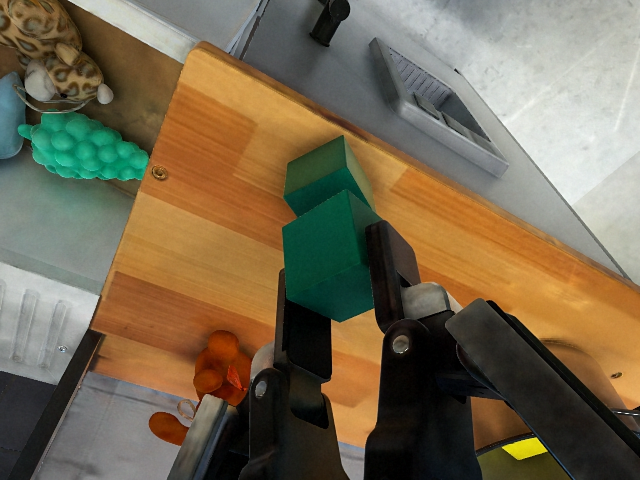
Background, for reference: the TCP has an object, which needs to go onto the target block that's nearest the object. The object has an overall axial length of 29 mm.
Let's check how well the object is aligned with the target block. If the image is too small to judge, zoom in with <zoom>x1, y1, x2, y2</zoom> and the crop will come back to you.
<zoom>190, 130, 430, 370</zoom>
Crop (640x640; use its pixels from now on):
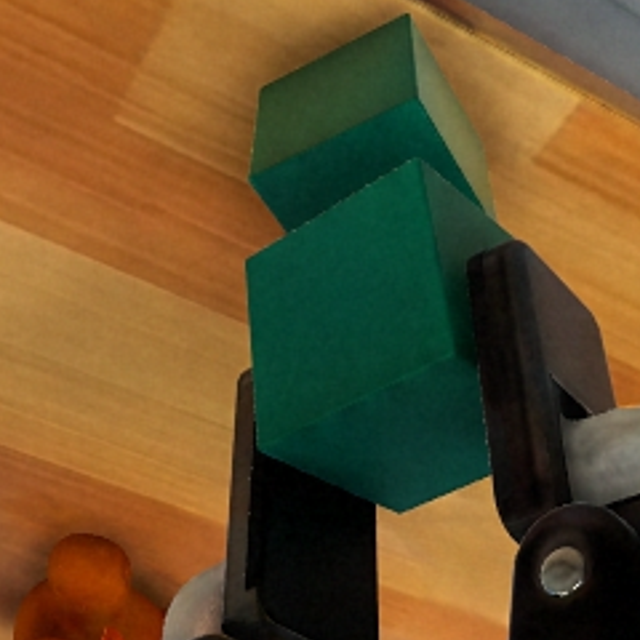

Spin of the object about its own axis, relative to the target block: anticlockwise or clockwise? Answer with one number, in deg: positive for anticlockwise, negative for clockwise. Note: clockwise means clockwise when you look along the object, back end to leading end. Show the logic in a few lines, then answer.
Across its leading end, its midline runs from (311, 301) to (480, 206)
Matched to the target block, that would run from (301, 293) to (489, 216)
So it's rolled about 10° anticlockwise
Answer: 10

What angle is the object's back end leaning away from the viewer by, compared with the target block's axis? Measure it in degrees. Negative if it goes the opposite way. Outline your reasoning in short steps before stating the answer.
If it were straight, the object would be seen about 37° from end-on
It's seen about 53° from end-on
Its back end leans 53 - 37 = 16° away from the viewer, so its leading end points toward the viewer
Answer: 16

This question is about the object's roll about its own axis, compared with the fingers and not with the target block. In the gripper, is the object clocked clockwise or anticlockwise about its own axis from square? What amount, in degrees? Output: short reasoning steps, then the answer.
Across its leading end, its midline runs from (311, 301) to (480, 206)
Square in the fingers, that would run from (311, 301) to (481, 207)
So it's rolled about 1° anticlockwise
Answer: 1° anticlockwise

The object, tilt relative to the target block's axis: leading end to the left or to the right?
left

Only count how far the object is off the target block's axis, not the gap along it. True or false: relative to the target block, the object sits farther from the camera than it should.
False

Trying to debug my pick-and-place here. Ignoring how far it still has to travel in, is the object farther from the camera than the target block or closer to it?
Closer

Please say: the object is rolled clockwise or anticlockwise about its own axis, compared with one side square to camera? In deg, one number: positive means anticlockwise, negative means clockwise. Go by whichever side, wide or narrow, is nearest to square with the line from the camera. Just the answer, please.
31
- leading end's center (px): (392, 256)
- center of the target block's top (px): (376, 211)
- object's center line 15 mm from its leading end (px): (407, 348)
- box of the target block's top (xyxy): [244, 96, 503, 311]
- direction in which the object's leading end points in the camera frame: [-0.11, -0.81, 0.58]
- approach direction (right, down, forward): [0.00, -0.63, 0.77]
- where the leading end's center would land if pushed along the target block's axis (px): (388, 175)
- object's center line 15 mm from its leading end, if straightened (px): (396, 328)
